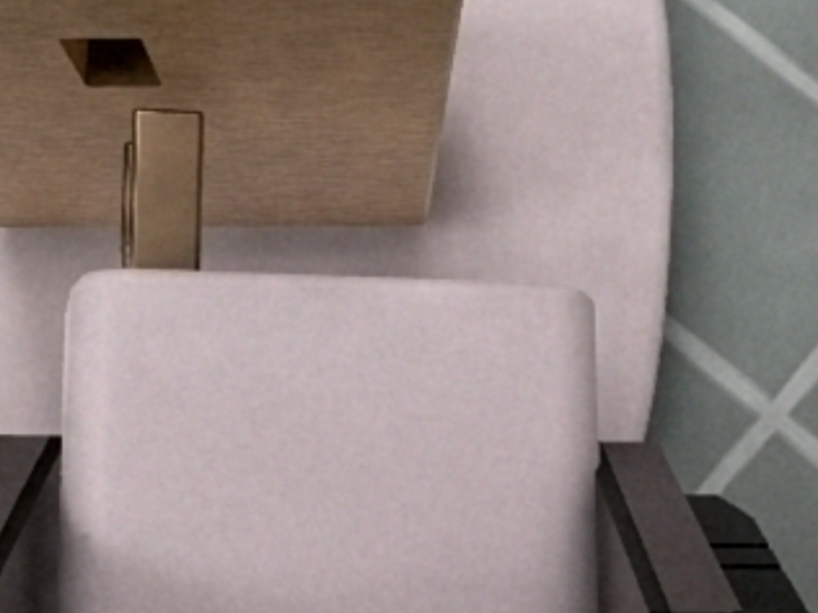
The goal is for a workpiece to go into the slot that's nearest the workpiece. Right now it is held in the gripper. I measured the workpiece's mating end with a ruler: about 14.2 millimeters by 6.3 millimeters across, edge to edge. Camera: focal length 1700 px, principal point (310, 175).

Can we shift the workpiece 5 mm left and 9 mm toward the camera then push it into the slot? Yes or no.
No. Twist the workpiece 12 degrees counterclockwise, as seen from its back end. Then make that move, and slide it straight in.

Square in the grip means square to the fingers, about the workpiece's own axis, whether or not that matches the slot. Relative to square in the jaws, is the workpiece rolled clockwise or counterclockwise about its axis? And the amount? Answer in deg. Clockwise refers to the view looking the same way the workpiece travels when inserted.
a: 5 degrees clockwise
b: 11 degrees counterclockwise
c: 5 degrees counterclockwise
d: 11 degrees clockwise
d
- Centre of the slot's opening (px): (112, 63)
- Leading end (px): (162, 127)
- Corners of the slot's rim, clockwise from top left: (57, 38), (141, 38), (162, 86), (86, 87)
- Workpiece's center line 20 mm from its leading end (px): (156, 343)
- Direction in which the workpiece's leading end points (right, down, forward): [0.01, -0.98, 0.22]
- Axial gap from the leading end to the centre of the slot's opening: 3 mm
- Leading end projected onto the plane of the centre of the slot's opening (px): (163, 91)
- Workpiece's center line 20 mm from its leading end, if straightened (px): (157, 343)
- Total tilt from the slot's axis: 0 degrees
